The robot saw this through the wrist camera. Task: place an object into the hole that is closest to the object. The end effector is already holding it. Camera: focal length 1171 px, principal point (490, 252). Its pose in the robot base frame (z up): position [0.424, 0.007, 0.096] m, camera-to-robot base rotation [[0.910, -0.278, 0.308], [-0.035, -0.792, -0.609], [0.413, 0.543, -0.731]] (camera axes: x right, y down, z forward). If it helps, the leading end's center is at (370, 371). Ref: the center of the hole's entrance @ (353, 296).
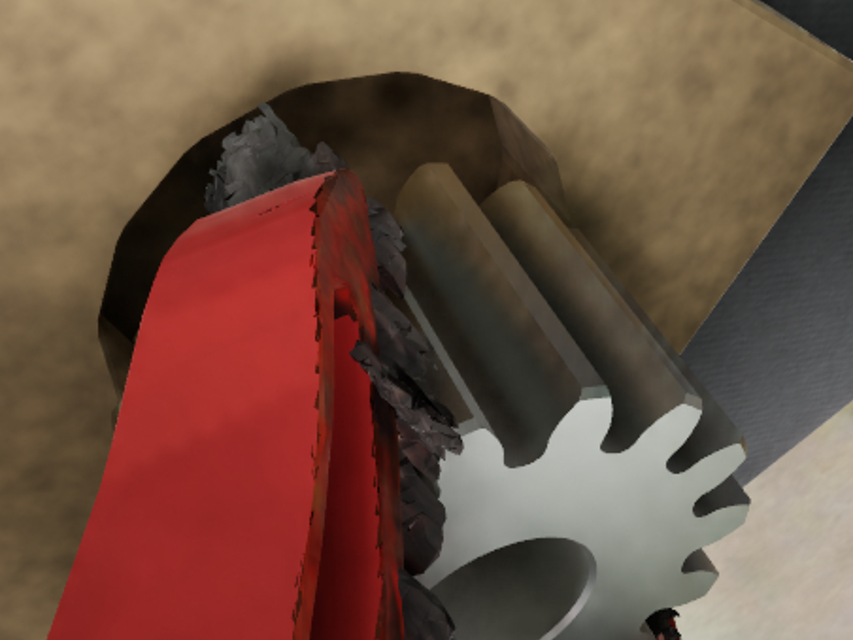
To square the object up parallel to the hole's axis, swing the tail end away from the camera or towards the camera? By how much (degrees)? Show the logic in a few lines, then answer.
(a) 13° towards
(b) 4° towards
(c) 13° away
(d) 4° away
Leading end at (370, 371)
20 mm back along its center line: (466, 556)
If it were straight, that would be at (464, 544)
The difference has a component of 12.3 px away from the camera
At about 8.29 px/mm, that's 12.3 / 8.29 = 1.5 mm
Its tail end leans asin(1.5 / 20) = 4° that way, so its leading end points towards the camera
=> b
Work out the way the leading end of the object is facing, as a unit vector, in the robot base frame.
[0.00, 0.08, -1.00]
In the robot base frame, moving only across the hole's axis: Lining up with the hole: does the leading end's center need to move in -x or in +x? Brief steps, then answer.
Move right ≈ 1.8 mm, along [0.96, 0.28, 0.00]
Move away from the camera ≈ -2.1 mm, along [0.28, -0.96, 0.00]
x: 1.8 × 0.96 + -2.1 × 0.28 = 1.1 mm
=> +x
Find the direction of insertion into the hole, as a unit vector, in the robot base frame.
[0.00, 0.00, -1.00]
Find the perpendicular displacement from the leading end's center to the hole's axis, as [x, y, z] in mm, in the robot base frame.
[1.2, 2.5, 0.0]
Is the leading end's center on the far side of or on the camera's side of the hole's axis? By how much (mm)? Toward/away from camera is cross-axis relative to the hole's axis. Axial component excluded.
Far side, 2.1 mm
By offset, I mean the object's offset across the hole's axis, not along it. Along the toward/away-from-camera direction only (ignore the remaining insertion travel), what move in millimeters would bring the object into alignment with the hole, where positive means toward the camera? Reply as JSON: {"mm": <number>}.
{"mm": 2.1}
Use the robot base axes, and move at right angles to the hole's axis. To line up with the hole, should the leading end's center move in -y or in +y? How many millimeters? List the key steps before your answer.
Move right ≈ 1.8 mm, along [0.96, 0.28, 0.00]
Move away from the camera ≈ -2.1 mm, along [0.28, -0.96, 0.00]
y: 1.8 × 0.28 + -2.1 × -0.96 = 2.5 mm
=> +y, 2.5 mm
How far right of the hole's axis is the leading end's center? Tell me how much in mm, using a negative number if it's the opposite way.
-1.8
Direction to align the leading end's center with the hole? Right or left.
Right
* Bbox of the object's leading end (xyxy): [113, 159, 591, 543]
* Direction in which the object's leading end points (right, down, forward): [-0.42, -0.60, 0.68]
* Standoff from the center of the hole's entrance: 7.0 mm
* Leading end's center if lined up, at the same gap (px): (380, 344)
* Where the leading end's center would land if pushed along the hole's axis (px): (343, 322)
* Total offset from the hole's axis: 2.8 mm
